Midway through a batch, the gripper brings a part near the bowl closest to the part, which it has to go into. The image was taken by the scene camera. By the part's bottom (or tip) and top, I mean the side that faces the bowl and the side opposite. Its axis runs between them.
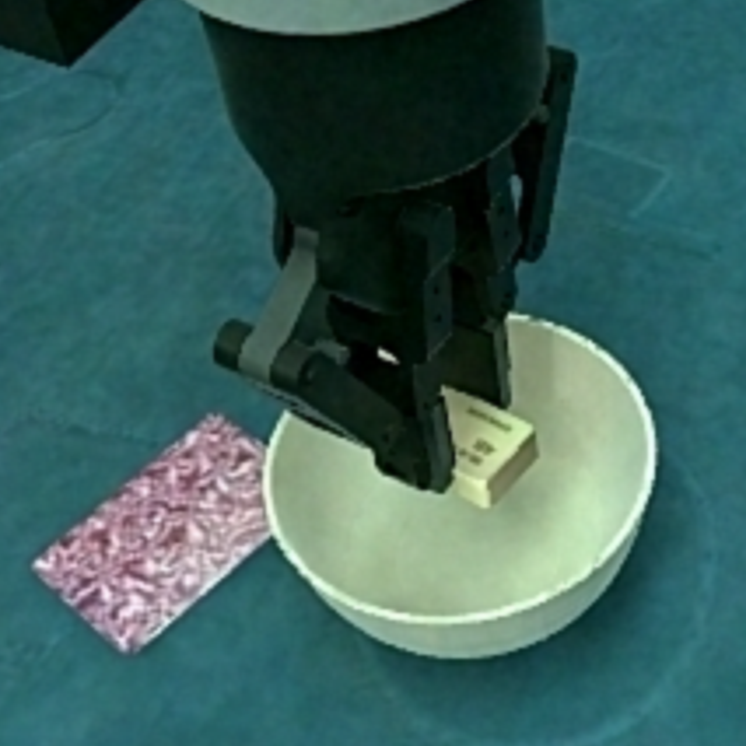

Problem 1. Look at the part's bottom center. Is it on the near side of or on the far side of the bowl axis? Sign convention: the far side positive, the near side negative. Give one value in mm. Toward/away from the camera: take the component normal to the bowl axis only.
-1.5
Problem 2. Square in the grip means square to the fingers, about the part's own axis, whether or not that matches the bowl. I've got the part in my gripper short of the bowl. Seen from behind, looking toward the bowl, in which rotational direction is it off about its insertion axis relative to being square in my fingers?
Clockwise
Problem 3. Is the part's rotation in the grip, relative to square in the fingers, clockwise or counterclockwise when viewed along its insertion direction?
Clockwise
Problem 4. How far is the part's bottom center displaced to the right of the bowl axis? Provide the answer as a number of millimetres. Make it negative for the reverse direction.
0.5
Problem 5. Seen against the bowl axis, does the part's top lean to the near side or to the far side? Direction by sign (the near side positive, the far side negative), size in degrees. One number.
-1
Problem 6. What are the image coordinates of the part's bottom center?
(458, 454)
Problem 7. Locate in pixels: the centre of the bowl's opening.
(456, 455)
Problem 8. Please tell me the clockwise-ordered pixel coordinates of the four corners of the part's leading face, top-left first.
(428, 397), (542, 454), (489, 514), (375, 453)
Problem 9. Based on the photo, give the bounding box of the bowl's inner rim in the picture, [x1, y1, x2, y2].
[271, 316, 646, 614]
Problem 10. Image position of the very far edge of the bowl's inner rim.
(428, 321)
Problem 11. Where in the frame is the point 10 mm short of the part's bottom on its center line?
(453, 431)
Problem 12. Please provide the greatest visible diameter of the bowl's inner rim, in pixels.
378 px
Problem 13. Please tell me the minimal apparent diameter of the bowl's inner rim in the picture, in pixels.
293 px
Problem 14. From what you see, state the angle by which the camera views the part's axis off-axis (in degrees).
41°
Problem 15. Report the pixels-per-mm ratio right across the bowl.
3.4
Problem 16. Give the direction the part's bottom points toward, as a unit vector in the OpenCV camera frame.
[0.16, 0.64, 0.75]
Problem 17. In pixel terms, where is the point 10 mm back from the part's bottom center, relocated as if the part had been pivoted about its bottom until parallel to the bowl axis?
(453, 432)
